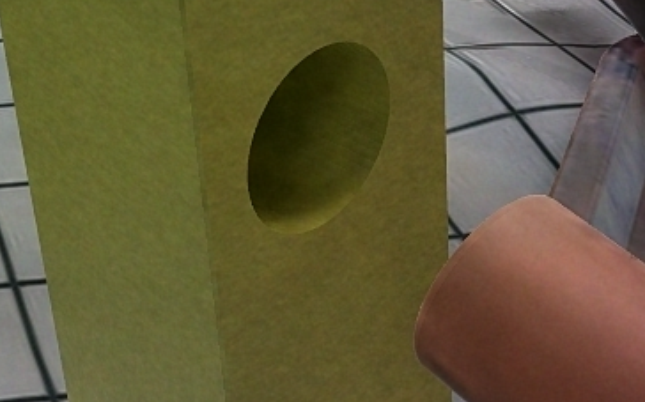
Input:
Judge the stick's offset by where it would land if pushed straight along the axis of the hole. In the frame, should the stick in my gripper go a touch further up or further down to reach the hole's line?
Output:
up
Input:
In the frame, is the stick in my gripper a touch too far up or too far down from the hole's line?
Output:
down
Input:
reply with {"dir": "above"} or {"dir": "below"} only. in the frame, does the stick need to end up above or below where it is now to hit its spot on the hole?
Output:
{"dir": "above"}
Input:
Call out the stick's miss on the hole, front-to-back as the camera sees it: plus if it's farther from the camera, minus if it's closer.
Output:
+5.5 mm
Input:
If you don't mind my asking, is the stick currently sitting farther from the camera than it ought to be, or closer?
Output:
farther
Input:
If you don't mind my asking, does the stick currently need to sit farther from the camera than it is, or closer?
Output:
closer
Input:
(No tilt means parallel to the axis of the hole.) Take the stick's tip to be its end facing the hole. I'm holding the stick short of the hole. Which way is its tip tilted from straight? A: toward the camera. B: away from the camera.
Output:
A
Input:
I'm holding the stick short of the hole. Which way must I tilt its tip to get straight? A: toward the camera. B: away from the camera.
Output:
B
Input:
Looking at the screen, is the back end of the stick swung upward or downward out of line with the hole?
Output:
downward
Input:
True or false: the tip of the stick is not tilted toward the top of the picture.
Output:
False
